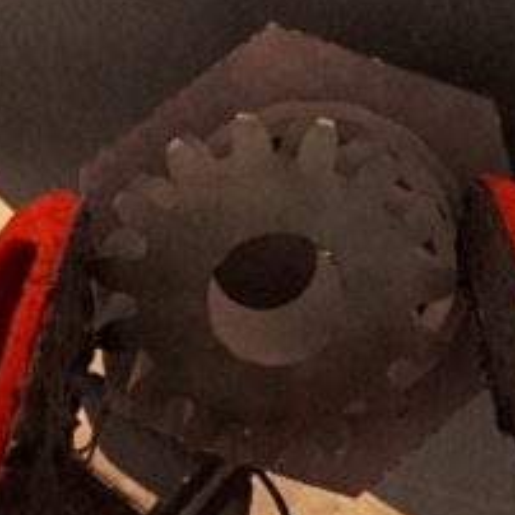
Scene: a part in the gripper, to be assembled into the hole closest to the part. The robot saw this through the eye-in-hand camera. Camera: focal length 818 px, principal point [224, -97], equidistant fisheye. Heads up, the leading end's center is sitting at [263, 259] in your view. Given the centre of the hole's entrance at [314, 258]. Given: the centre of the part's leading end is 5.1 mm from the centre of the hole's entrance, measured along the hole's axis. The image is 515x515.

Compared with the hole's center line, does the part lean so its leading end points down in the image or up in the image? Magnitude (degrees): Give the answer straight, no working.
Up, 13°
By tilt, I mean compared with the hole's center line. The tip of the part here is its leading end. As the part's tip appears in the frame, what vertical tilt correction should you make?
Tip tilted down
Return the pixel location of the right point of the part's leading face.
[411, 253]
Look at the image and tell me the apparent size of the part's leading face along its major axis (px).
296 px
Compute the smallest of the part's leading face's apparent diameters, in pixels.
282 px
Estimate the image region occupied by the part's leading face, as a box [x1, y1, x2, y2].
[114, 113, 409, 395]
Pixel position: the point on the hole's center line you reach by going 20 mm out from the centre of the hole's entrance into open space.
[329, 253]
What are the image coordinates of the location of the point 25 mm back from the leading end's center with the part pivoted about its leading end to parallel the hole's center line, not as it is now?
[272, 251]
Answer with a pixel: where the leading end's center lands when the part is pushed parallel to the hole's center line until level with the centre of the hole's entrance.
[262, 260]
